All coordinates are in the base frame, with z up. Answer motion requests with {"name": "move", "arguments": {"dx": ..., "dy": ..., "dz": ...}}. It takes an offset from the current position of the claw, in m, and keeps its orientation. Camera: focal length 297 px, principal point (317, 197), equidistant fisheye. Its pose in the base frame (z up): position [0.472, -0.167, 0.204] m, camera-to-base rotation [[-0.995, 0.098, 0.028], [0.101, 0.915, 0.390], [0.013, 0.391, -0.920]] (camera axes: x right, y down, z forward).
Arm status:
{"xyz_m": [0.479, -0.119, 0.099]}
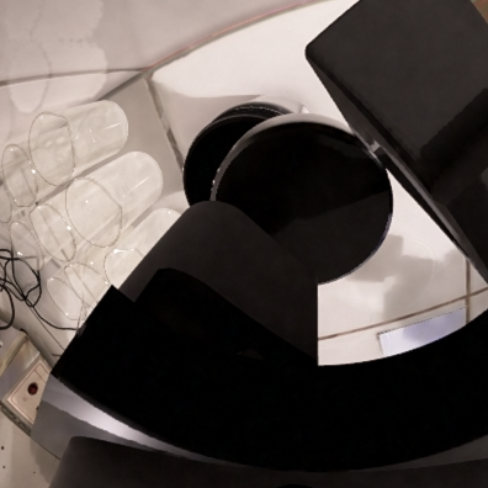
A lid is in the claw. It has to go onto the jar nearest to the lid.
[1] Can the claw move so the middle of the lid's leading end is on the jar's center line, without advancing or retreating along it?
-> {"name": "move", "arguments": {"dx": 0.022, "dy": -0.005, "dz": 0.000}}
